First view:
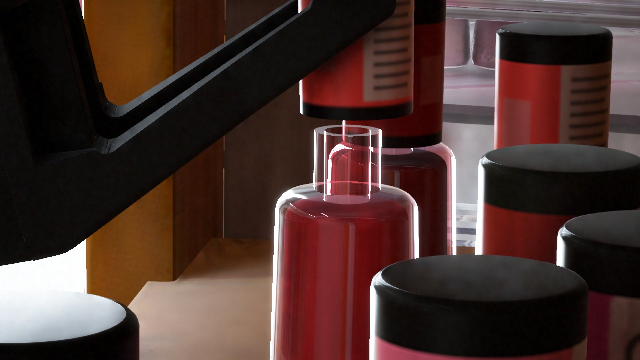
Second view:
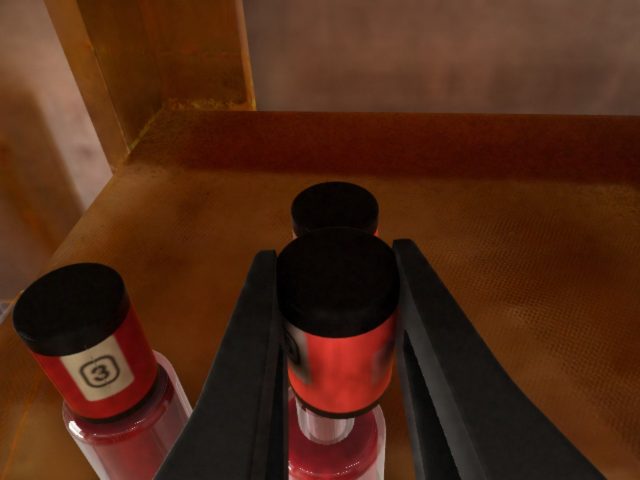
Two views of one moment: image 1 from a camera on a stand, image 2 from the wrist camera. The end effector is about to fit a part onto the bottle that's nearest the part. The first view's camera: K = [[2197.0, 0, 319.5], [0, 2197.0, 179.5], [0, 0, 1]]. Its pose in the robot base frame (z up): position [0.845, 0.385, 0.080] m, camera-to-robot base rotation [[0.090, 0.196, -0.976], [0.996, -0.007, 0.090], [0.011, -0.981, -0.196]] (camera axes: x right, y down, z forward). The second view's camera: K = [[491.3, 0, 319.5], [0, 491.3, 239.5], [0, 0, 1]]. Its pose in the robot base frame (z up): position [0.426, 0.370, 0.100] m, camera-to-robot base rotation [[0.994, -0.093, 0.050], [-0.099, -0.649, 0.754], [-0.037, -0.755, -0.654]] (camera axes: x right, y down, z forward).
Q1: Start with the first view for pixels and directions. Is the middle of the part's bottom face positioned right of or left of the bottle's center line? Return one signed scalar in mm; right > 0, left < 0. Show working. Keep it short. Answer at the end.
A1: Leading end at [356, 111], bottle at [347, 130]
Gap along the axis ≈ 4.3 mm
Pushed straight on, it lands at [356, 133]
Its miss has a component of 8.4 px right
Scale that way ≈ 5.2 px/mm
Offset = 8.4 / 5.2 = 1.6 mm
So: 1.6
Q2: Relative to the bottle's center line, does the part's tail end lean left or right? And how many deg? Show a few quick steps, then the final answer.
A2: Leading end at [356, 111]
10 mm back along its center line: [356, 59]
If it were straight, that would be at [357, 59]
The difference has a component of 0.9 px left
At about 5.26 px/mm, that's 0.9 / 5.26 = 0.2 mm
Its tail end leans asin(0.2 / 10) = 1° that way, so its leading end points right
So: 1° left
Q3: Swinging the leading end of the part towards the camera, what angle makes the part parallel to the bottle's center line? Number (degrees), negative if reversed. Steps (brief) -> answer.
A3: If it were straight, the part would be seen about 81° from end-on
It's seen about 81° from end-on
Its tail end leans 81 - 81 = 0°
So: 0
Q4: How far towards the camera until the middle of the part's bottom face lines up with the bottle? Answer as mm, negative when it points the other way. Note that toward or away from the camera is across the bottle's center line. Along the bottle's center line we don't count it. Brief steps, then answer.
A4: The first view: leading end at [356, 111], bottle at [347, 130]
The second view: leading end at [339, 371], bottle at [324, 389]
Let g be the gap along the axis, d the offset away from the first view's camera, and s the offset to the right in the first view
s ≈ 1.6 mm
In the first view it looks 3.7 mm out along the axis: 0.98 g + 0.17 d = 3.7
In the second view it looks 3.4 mm across the axis (right is positive): -1.0 d + 0.05 s = 3.4
Solving: g = 4.4 mm, d = -3.3 mm
So: -3.3
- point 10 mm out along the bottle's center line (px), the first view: [348, 79]
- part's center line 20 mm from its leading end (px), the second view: [337, 310]
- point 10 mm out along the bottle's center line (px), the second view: [323, 362]
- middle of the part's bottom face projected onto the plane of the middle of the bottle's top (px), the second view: [340, 383]
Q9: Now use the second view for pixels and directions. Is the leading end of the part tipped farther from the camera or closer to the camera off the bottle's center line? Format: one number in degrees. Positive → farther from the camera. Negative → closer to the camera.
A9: 1
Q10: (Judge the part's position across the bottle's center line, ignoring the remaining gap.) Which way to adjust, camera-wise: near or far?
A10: Near.
